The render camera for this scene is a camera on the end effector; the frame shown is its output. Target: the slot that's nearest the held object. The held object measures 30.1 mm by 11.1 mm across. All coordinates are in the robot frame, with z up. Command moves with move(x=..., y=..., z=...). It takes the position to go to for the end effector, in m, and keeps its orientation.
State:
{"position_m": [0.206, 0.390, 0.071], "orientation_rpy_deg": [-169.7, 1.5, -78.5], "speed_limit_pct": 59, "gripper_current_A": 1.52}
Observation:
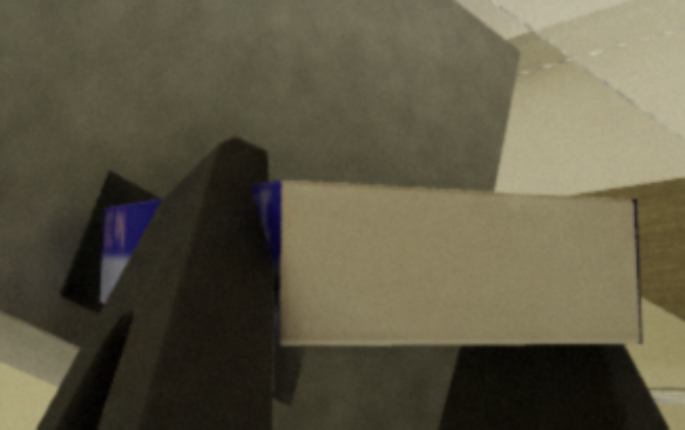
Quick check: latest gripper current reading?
1.52 A
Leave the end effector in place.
move(x=0.206, y=0.390, z=0.071)
